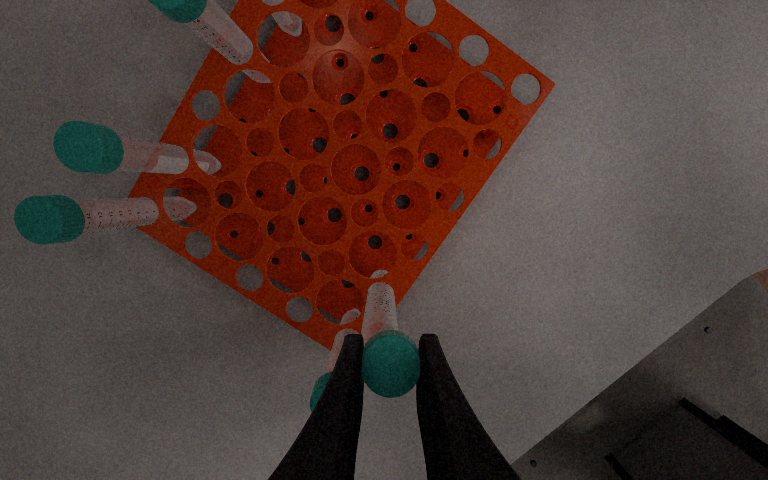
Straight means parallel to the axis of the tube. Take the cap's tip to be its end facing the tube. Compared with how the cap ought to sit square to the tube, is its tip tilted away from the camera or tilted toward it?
Away from the camera
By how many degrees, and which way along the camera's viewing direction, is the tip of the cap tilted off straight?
17° away from the camera
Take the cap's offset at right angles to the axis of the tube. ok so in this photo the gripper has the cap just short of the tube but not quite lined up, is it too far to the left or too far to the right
too far to the right
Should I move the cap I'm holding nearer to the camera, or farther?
I should move it farther.
